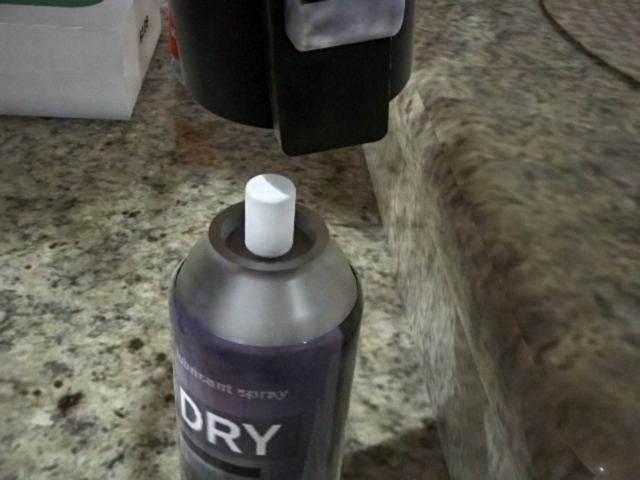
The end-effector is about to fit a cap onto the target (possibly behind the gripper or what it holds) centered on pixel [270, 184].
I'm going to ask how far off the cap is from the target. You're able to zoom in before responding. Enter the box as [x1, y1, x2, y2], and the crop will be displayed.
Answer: [150, 0, 460, 310]
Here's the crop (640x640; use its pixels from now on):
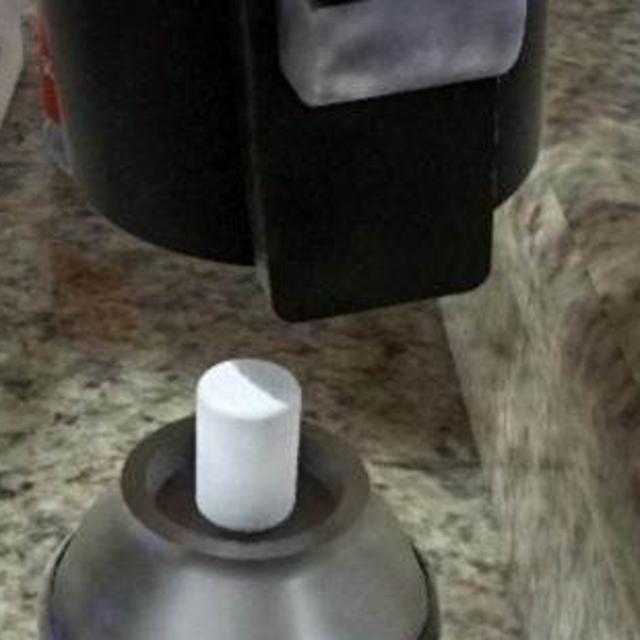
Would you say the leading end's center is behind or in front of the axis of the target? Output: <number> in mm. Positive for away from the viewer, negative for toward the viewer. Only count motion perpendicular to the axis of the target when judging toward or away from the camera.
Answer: 8.6
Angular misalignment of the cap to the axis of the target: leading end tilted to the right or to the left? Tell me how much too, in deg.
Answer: Right, 6°
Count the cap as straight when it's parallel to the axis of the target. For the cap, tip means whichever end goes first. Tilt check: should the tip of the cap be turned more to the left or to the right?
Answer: left
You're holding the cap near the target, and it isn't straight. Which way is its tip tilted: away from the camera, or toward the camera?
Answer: away
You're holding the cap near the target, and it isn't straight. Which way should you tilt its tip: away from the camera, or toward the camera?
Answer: toward
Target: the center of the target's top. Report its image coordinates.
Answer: [249, 381]
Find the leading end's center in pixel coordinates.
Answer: [304, 131]
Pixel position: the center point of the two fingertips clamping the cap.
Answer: [300, 159]
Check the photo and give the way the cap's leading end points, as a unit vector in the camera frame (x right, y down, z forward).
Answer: [0.03, 0.72, 0.69]
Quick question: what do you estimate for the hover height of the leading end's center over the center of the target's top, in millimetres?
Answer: 27.0 mm
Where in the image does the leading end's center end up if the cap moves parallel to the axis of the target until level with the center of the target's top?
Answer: [293, 344]
